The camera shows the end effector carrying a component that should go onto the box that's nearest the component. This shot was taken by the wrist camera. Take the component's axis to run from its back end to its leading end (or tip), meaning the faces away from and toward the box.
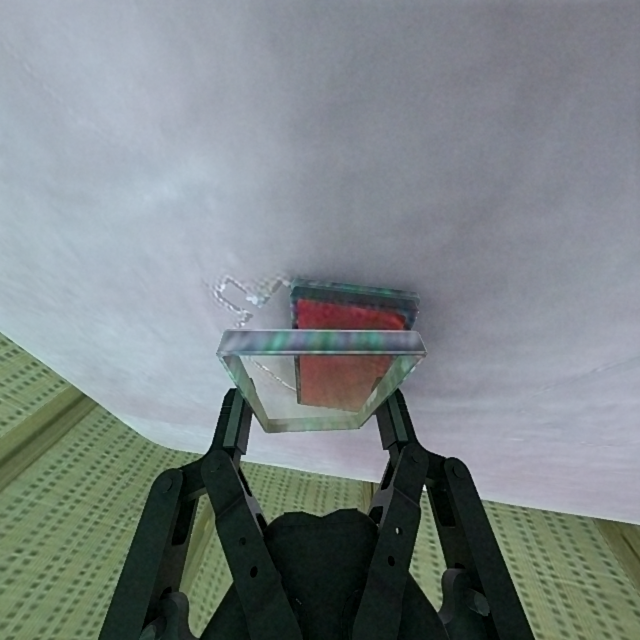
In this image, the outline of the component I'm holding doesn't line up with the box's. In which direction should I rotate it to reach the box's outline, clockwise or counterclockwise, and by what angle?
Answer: Counterclockwise, 3°.

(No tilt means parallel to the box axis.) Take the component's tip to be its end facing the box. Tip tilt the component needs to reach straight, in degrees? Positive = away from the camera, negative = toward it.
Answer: +12°

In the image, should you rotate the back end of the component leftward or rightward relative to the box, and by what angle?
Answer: Leftward, 13°

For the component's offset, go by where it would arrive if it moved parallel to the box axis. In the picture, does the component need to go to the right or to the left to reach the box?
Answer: It needs to go to the right.

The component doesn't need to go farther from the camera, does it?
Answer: Yes, it does.

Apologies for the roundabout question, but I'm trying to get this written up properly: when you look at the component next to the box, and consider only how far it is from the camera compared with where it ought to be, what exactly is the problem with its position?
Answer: It's too close to the camera
